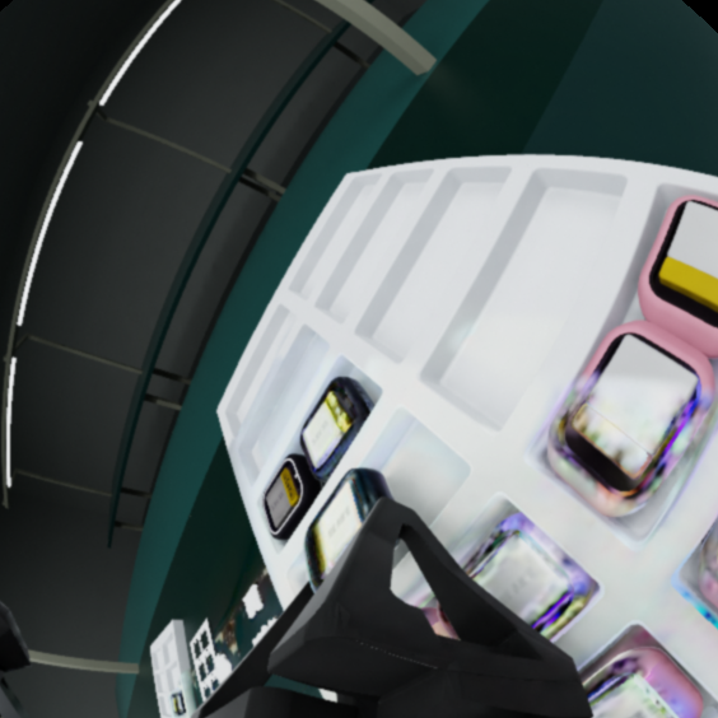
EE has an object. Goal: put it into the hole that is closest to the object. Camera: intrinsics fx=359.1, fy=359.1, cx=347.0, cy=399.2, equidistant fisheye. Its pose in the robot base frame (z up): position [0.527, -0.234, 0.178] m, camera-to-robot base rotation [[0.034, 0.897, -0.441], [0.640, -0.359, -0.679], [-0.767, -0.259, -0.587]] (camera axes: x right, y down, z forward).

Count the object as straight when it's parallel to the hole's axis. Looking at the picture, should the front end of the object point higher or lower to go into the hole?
higher

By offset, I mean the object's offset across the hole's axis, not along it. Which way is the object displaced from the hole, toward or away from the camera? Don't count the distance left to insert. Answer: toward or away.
toward

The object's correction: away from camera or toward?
Away from the camera.

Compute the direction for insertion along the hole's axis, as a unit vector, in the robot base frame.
[0.00, 0.00, -1.00]

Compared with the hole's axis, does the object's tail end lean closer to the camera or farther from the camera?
farther

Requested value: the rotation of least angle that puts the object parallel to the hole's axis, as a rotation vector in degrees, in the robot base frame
[-8, 11, 0]

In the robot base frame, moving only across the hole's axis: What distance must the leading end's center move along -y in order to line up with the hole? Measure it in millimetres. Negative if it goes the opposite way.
9.0

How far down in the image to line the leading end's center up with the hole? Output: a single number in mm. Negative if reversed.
0.4

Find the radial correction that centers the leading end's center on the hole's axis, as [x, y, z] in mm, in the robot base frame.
[-0.5, -9.0, 0.0]
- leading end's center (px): x=360, y=538
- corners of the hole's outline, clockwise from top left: x=400, y=399, x=474, y=471, x=315, y=648, x=284, y=573
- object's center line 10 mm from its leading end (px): x=338, y=533
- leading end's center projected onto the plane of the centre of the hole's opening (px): x=370, y=538
